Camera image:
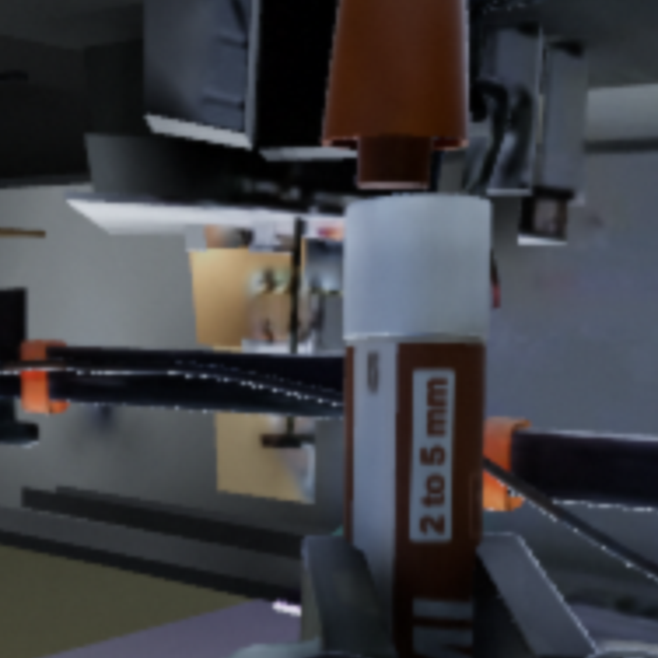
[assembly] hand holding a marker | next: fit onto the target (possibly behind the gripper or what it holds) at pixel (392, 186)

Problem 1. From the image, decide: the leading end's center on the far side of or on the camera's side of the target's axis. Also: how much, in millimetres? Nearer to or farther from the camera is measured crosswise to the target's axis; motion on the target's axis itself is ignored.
Hard to tell from this view: somewhere between 20.0 mm to the camera's side and 2.0 mm to the far side. A closer look or another angle would help.

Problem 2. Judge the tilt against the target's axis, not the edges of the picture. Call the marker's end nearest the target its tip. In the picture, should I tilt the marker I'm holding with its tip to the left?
No

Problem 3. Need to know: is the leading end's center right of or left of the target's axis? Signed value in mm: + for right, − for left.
3.2

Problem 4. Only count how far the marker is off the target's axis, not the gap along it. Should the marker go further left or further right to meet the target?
left

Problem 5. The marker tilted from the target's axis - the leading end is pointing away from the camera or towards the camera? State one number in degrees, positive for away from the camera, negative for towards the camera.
5

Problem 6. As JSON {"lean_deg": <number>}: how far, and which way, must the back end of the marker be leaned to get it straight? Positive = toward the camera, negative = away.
{"lean_deg": -5}
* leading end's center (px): (417, 204)
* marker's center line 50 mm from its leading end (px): (410, 603)
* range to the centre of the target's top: 17.6 cm
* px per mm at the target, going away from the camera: 0.7
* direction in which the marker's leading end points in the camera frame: [0.00, -1.00, -0.09]
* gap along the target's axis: 2.7 mm
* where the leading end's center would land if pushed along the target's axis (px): (418, 182)
